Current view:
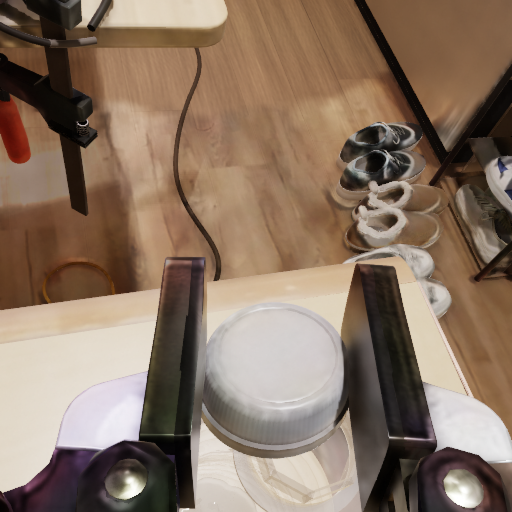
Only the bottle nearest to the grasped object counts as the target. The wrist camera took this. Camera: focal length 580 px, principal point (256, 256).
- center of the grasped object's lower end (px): (273, 388)
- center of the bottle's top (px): (312, 435)
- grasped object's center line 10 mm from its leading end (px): (276, 356)
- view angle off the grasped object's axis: 33.8 deg
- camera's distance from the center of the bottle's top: 13.1 cm
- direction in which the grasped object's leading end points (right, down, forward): [-0.05, 0.72, 0.69]
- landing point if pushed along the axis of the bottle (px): (257, 412)
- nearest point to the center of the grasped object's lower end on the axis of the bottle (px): (334, 413)

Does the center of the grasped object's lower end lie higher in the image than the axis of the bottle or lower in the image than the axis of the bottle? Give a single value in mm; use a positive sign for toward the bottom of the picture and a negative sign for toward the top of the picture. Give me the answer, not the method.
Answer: -4.3

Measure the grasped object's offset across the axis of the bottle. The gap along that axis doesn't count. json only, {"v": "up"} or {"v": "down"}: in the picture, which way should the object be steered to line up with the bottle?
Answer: {"v": "down"}

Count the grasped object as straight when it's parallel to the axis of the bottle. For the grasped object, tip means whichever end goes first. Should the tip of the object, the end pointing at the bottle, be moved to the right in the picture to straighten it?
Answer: No

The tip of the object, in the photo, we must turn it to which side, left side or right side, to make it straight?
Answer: left

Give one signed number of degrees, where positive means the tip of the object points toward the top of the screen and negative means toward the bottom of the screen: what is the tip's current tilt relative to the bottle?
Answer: -13.6

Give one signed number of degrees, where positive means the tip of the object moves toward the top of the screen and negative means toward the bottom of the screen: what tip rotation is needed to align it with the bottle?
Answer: 13.6

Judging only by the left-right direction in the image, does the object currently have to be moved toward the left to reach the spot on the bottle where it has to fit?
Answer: No

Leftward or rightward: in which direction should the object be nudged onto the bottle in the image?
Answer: Rightward
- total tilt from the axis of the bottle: 16.0 deg
